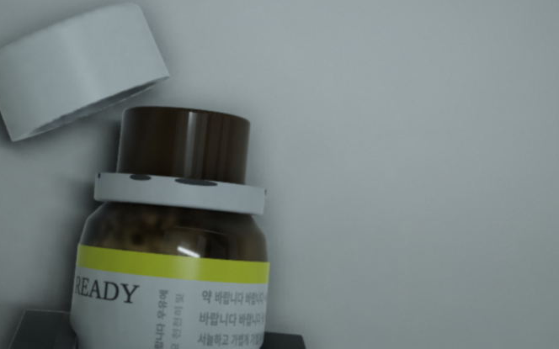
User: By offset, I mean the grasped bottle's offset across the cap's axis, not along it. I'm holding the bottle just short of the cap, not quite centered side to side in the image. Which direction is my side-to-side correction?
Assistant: Leftward.
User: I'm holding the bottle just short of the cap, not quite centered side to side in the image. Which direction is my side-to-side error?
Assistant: Rightward.
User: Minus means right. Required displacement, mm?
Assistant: 11 mm
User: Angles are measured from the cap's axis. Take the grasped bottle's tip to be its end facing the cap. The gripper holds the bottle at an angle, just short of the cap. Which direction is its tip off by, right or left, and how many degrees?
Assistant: Right, 28 degrees
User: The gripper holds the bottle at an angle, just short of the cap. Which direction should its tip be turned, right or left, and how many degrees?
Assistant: Left, 28 degrees
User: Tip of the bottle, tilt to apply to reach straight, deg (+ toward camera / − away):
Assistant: 5°
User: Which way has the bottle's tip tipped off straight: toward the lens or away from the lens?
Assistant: Away from the lens, by 5°.
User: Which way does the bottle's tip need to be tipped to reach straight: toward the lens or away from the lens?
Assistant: Toward the lens, by 5°.
